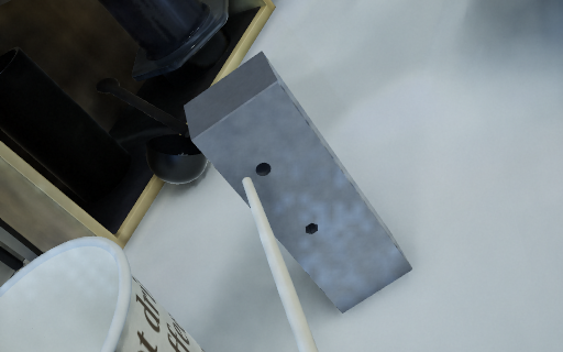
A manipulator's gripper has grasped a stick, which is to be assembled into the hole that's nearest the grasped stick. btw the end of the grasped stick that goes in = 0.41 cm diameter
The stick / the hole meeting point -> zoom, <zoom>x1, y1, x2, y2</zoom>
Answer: <zoom>190, 140, 300, 250</zoom>
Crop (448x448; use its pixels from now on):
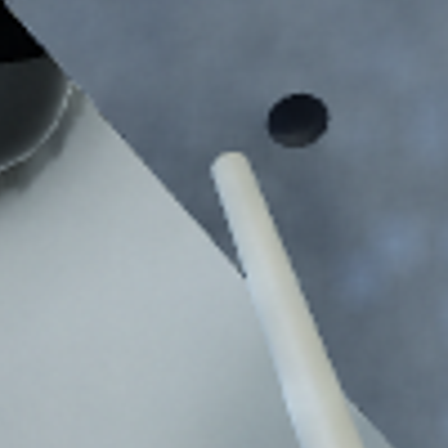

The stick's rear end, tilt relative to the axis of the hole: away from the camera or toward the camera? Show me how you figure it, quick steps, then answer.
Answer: If it were straight, the stick would be seen about 33° from end-on
It's seen about 48° from end-on
Its rear end leans 48 - 33 = 15° away from the camera, so its leading end points toward the camera
=> Away

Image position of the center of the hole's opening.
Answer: (298, 120)

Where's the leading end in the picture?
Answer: (228, 162)

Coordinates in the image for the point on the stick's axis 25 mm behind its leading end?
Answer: (306, 375)

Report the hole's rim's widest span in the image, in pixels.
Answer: 64 px

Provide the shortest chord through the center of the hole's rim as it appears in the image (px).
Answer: 53 px

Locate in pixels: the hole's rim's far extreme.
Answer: (306, 146)

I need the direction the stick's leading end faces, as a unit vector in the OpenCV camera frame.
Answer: [-0.29, -0.70, 0.66]

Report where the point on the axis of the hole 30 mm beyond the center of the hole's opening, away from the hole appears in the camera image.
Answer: (370, 310)

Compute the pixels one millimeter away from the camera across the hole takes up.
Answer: 9.4

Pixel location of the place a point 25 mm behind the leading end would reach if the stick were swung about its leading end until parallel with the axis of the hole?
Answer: (282, 323)

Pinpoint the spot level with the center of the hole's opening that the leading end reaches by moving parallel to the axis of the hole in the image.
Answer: (223, 146)
